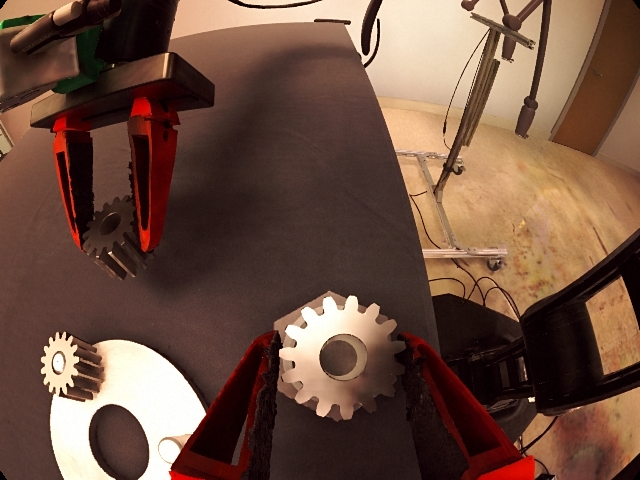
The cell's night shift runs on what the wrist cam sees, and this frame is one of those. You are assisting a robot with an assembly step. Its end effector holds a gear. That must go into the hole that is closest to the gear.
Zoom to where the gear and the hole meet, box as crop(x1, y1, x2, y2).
crop(250, 300, 430, 480)
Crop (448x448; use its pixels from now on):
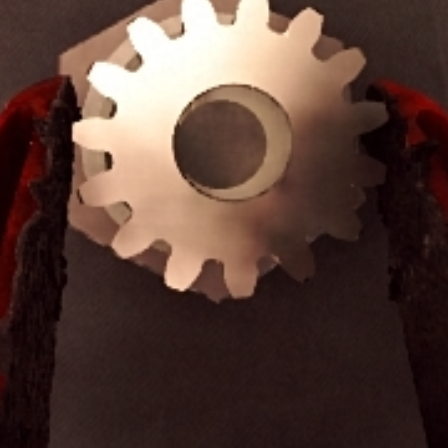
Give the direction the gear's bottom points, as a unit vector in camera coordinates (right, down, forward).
[0.00, 0.43, 0.90]
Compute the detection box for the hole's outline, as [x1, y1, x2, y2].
[96, 29, 317, 240]
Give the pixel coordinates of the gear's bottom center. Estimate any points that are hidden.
(221, 144)
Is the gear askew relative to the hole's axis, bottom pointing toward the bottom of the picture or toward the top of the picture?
up
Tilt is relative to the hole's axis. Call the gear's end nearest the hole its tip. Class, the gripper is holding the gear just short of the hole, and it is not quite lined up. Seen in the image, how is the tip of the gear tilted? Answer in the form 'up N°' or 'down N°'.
up 10°
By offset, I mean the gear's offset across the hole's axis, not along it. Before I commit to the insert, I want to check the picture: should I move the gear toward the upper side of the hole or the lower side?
Move it toward the upper side in the picture.
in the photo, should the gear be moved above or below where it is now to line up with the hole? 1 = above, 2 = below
1
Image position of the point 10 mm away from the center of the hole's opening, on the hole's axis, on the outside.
(212, 120)
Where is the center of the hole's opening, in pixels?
(208, 131)
